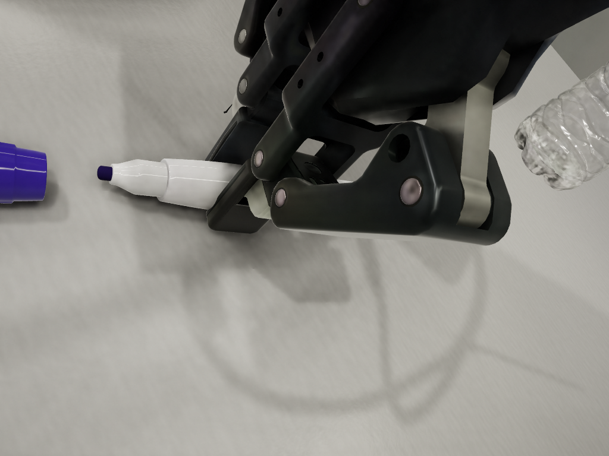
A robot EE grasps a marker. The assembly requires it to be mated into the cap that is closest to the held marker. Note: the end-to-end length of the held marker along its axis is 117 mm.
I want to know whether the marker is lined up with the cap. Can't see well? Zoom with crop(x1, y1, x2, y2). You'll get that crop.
crop(30, 70, 230, 270)
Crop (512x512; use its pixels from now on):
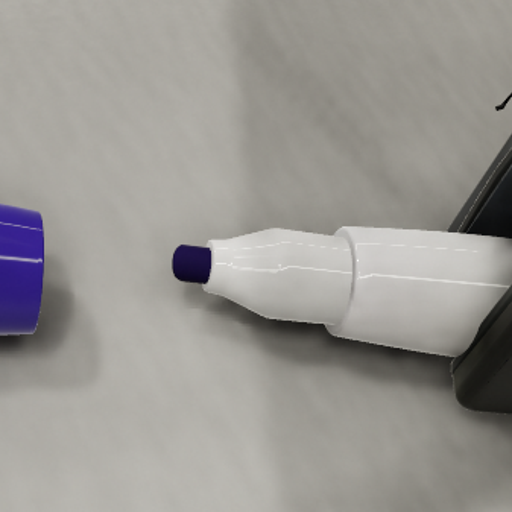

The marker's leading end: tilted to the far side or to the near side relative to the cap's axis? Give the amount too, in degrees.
0 degrees

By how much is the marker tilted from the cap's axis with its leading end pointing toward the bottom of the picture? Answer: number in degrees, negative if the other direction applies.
-1

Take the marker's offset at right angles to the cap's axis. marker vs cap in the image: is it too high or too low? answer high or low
high

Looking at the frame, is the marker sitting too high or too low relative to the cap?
Too high

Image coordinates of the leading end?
(170, 261)

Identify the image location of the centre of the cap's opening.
(36, 272)

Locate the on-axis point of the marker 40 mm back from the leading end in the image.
(464, 295)

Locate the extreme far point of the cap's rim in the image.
(30, 271)

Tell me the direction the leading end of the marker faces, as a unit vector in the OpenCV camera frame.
[-0.82, -0.06, -0.57]

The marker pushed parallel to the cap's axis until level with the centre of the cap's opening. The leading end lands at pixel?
(35, 248)
